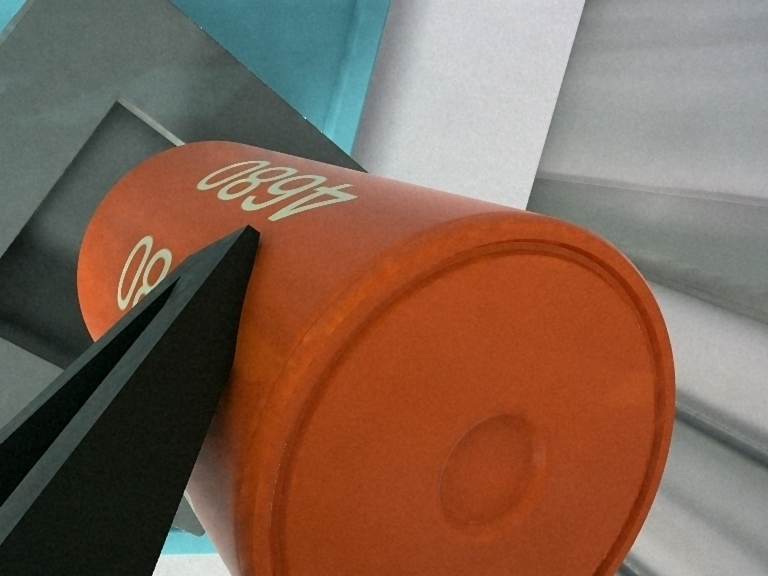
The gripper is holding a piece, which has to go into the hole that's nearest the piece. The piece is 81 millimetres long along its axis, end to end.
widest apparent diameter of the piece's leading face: 265 px
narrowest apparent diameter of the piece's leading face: 248 px
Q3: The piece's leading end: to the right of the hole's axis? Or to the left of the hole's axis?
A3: right
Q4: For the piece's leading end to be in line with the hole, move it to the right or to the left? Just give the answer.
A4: left
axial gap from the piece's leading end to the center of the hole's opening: 24.4 mm
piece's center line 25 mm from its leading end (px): [267, 310]
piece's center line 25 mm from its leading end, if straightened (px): [264, 310]
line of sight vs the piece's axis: 22°
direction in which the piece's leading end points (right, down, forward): [-0.49, -0.24, 0.84]
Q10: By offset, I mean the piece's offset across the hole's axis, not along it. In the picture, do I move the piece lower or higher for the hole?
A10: Move it lower in the picture.
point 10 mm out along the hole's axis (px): [164, 285]
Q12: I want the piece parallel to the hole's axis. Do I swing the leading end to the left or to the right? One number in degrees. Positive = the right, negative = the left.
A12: 1
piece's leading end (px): [216, 273]
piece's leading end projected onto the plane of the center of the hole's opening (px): [181, 246]
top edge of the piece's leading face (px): [207, 140]
